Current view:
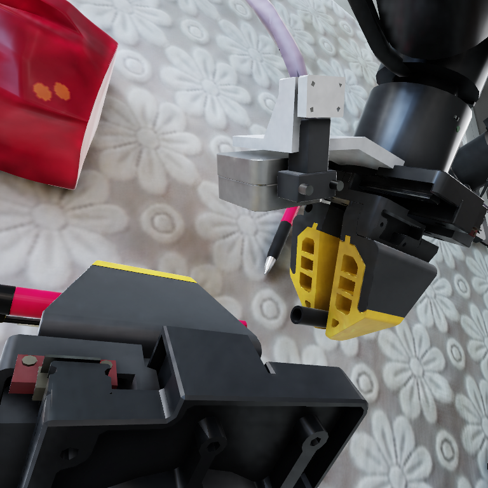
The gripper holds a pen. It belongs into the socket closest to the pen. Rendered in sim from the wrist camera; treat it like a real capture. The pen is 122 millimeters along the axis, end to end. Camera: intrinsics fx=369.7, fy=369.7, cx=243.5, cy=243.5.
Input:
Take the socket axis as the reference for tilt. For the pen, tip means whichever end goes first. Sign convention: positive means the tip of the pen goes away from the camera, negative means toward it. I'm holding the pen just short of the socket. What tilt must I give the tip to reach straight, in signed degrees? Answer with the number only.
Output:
6

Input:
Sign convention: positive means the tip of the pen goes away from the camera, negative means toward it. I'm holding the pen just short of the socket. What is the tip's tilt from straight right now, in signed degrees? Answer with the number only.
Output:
-6

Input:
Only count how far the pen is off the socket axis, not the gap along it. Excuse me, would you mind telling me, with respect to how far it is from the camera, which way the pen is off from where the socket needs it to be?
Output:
Too near the camera

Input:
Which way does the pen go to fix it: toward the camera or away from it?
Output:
Away from the camera, 4 mm.
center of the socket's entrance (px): (296, 314)
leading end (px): (243, 328)
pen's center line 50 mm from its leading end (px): (143, 316)
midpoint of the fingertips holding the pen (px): (115, 304)
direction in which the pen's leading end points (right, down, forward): [0.85, 0.21, 0.48]
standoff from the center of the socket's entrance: 39 mm
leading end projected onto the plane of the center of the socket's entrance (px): (299, 334)
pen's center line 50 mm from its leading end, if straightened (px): (147, 317)
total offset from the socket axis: 11 mm
